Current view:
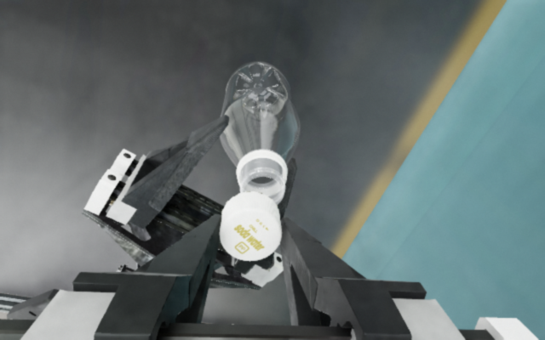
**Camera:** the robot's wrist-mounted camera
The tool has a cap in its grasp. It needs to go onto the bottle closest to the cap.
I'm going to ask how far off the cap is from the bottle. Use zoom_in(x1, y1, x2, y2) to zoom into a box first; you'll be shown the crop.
zoom_in(200, 150, 320, 270)
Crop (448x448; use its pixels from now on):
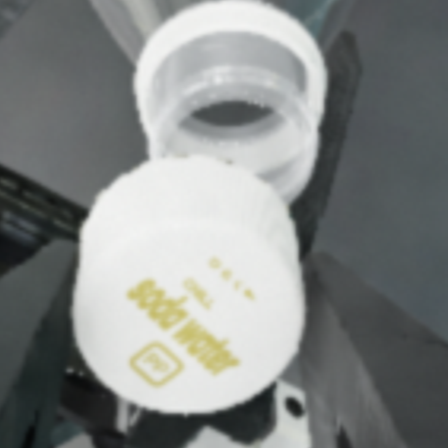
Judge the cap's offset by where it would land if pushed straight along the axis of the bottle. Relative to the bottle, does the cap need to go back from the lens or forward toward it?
Forward toward the lens, 3.2 mm.
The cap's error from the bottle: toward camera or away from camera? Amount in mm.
Away from camera, 3.2 mm.
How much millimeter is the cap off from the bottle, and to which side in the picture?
6.9 mm to the left
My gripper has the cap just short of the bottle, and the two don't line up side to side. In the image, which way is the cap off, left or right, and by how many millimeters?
Left, 6.9 mm
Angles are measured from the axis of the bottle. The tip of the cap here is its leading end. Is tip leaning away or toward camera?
away
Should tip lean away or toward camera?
toward
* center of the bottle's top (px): (234, 160)
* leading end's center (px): (189, 249)
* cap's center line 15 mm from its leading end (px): (189, 309)
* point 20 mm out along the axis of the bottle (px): (239, 245)
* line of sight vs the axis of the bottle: 36°
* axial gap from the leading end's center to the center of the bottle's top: 16.8 mm
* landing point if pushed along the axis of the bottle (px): (189, 178)
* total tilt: 9°
